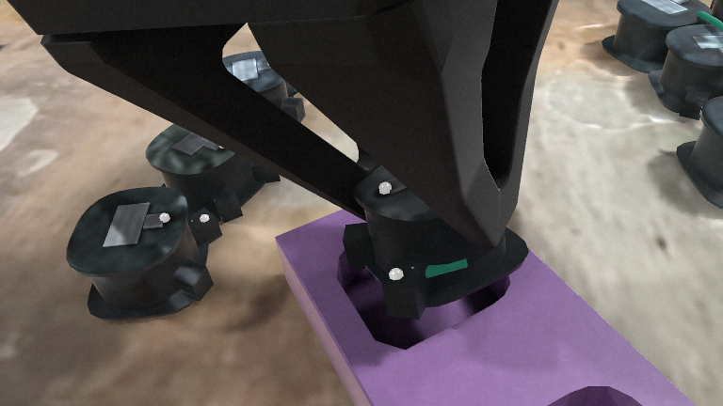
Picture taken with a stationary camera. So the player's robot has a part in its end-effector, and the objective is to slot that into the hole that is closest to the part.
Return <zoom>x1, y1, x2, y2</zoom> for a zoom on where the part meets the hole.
<zoom>270, 20, 630, 380</zoom>
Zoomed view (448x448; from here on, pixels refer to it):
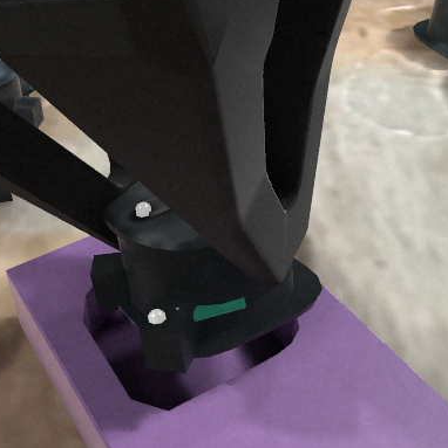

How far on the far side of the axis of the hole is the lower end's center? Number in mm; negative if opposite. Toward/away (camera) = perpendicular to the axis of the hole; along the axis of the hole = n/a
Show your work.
Lower end at (202, 292), hole at (184, 309)
Gap along the axis ≈ 7.9 mm
Pushed straight in, it lands at (201, 318)
Its miss has a component of 8.8 px closer to the camera
Scale that way ≈ 3.83 px/mm
Offset = 8.8 / 3.83 = 2.3 mm
Answer: -2.3

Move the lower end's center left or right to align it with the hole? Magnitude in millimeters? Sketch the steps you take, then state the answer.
Lower end at (202, 292), hole at (184, 309)
Gap along the axis ≈ 7.9 mm
Pushed straight in, it lands at (201, 318)
Its miss has a component of 17.7 px right
Scale that way ≈ 5.0 px/mm
Offset = 17.7 / 5.0 = 3.5 mm
Answer: 3.5 mm left

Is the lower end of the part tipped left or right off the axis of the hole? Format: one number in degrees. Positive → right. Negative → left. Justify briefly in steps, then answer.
Lower end at (202, 292)
10 mm back along its center line: (195, 248)
If it were straight, that would be at (202, 255)
The difference has a component of 6.7 px left
At about 5.49 px/mm, that's 6.7 / 5.49 = 1.2 mm
Its top leans asin(1.2 / 10) = 7° that way, so its lower end points right
Answer: +7

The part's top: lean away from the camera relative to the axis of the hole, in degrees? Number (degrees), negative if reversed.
+13

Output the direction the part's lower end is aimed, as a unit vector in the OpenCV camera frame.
[0.18, 0.86, 0.47]
